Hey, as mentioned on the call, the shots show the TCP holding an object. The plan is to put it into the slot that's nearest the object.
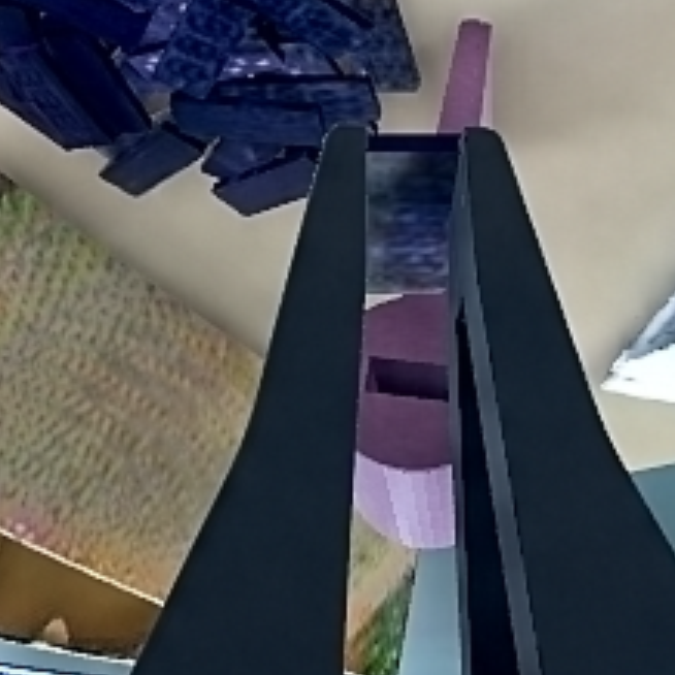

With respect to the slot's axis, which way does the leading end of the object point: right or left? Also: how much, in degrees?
left, 6°
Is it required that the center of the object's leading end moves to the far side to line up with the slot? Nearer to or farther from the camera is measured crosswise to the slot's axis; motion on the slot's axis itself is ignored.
no
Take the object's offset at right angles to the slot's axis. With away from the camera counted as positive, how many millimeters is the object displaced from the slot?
1.7 mm
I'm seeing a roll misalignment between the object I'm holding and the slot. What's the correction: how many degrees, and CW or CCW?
12° CW
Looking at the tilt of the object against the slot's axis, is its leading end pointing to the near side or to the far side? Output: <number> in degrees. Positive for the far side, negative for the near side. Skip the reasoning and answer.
1
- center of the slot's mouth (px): [417, 379]
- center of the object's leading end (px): [399, 285]
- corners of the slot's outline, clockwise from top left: [370, 356], [470, 367], [465, 403], [363, 391]
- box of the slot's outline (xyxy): [363, 356, 470, 403]
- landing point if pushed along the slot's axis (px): [411, 368]
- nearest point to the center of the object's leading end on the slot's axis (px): [406, 298]
